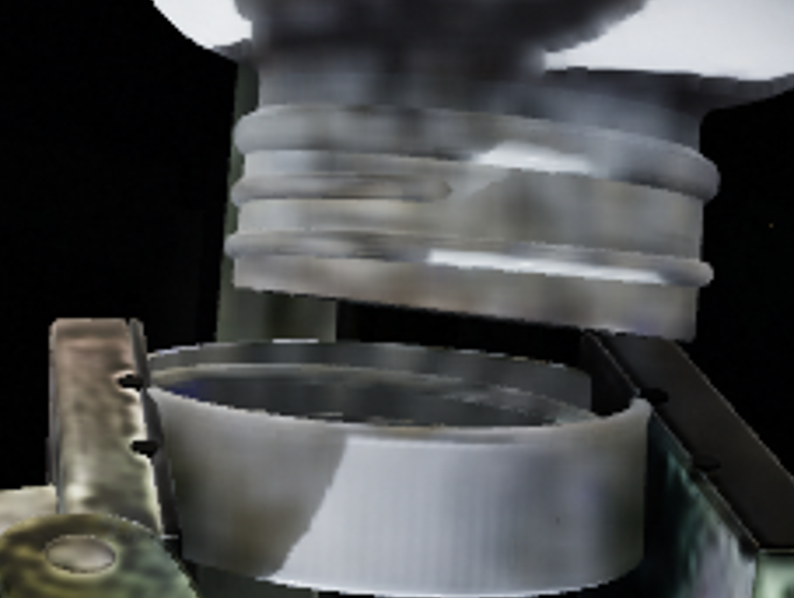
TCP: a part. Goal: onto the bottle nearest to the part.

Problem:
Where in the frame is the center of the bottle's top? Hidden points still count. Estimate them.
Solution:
(456, 314)

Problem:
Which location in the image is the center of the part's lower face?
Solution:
(378, 380)

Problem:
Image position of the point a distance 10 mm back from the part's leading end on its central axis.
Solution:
(376, 509)

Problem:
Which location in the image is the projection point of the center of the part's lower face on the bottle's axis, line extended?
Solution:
(450, 389)

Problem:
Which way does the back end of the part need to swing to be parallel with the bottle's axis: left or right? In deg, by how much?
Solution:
Left, 3.8 degrees

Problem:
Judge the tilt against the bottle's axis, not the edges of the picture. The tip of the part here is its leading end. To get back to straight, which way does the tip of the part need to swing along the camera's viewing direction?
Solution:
Away from the camera
